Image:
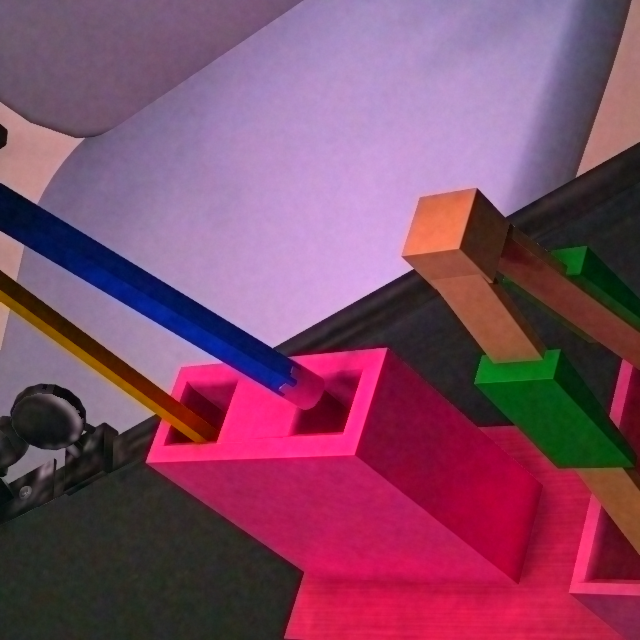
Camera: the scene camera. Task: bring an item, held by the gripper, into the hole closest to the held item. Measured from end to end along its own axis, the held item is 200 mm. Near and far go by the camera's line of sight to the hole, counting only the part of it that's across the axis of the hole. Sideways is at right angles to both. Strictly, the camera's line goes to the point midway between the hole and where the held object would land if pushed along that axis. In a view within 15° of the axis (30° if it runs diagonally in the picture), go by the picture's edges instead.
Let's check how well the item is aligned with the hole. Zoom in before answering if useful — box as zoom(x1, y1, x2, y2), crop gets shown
zoom(180, 260, 390, 470)
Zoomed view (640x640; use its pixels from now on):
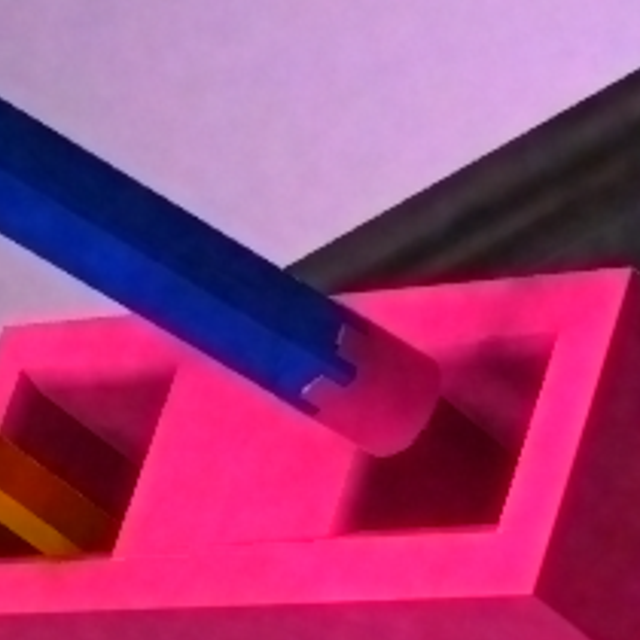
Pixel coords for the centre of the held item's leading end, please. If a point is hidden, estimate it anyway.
[409, 410]
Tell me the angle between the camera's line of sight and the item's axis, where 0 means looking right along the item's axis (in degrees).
57.7°
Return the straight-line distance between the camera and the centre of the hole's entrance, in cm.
43.9 cm
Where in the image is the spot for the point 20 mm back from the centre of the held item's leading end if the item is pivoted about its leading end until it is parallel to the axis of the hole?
[275, 301]
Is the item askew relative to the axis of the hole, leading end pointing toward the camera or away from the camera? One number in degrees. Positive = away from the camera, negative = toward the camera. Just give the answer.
-7.1
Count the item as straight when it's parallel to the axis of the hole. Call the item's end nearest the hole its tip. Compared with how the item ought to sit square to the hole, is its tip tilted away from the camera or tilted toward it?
Toward it
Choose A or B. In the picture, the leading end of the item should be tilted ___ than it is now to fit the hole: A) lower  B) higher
A
